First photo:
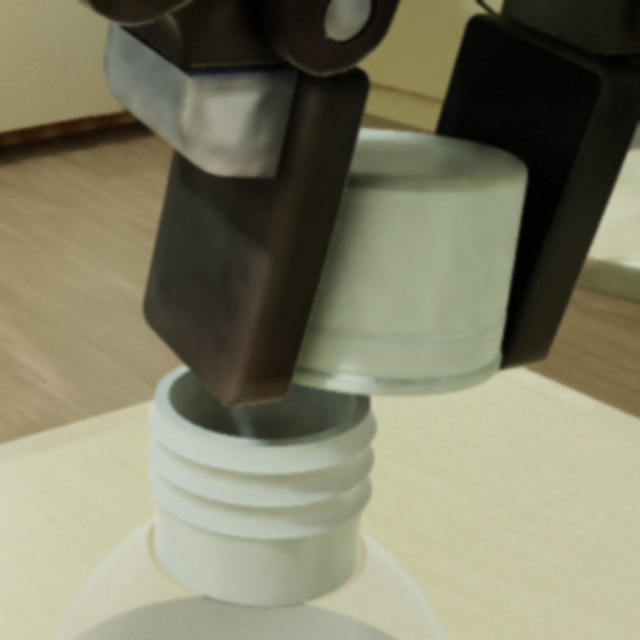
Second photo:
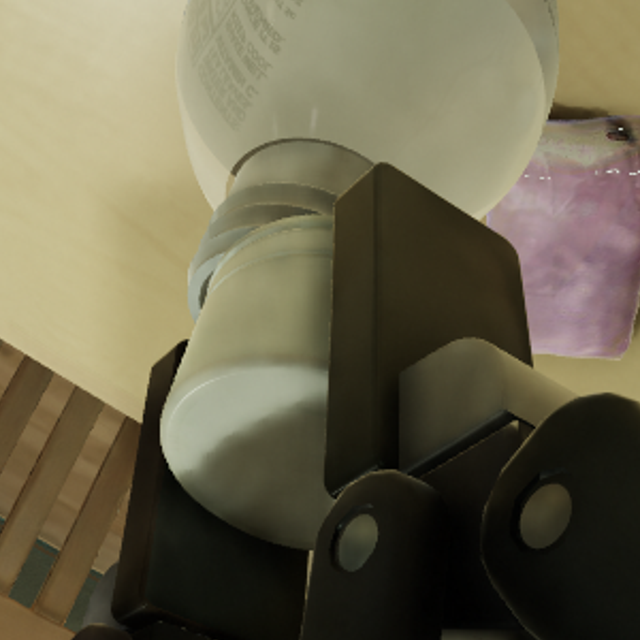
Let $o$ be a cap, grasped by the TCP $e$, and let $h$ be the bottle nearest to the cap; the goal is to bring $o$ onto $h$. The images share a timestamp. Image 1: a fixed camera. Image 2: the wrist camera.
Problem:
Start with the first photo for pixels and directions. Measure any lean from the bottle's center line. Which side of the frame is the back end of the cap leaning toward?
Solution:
Right

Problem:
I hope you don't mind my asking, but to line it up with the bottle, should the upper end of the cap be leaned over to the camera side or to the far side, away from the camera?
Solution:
Camera side

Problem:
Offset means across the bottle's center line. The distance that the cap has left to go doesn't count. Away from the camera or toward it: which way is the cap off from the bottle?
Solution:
away

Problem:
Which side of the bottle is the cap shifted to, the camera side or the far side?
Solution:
The far side, 4 mm.

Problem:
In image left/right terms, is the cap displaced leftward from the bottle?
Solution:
No

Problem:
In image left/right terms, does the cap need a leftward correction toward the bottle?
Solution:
Yes

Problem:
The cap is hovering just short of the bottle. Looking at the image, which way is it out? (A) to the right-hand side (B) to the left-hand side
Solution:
A
